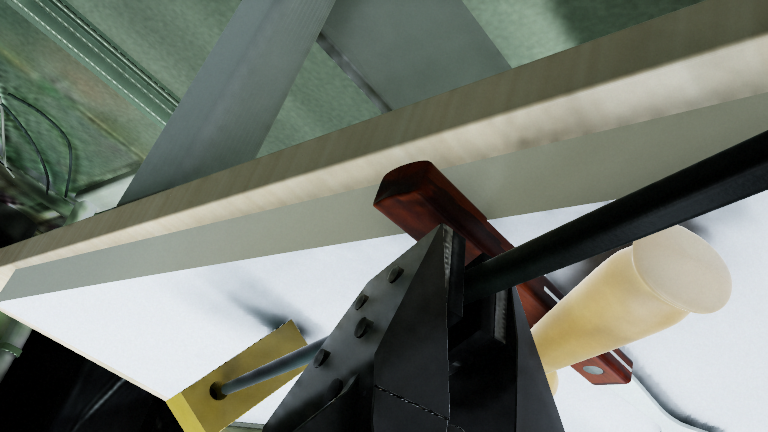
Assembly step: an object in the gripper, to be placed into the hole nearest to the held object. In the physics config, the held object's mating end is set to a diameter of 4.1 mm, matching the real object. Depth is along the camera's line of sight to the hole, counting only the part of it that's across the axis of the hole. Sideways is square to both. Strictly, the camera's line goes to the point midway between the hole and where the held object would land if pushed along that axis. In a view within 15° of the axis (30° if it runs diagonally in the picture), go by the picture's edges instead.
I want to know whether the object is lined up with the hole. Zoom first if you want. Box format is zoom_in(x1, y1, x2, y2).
zoom_in(190, 332, 290, 432)
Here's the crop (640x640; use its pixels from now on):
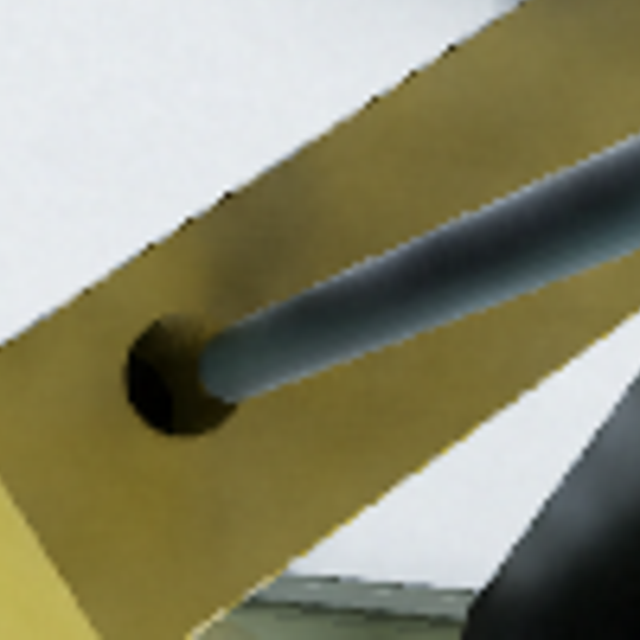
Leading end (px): [226, 367]
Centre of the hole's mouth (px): [185, 374]
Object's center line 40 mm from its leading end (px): [532, 238]
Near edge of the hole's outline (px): [130, 404]
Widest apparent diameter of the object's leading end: 74 px
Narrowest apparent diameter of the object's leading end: 70 px
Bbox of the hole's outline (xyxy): [124, 312, 247, 438]
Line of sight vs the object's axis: 22°
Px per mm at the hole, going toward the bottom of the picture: 18.9
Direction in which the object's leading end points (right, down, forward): [-0.53, 0.34, 0.78]
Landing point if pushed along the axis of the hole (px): [225, 367]
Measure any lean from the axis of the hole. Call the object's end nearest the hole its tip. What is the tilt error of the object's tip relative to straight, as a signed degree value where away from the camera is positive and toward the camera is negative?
-4°
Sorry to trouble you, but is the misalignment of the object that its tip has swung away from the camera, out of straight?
No
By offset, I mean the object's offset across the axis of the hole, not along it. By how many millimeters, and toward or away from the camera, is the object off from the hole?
2.1 mm away from the camera.
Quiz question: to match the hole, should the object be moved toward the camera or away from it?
Toward it
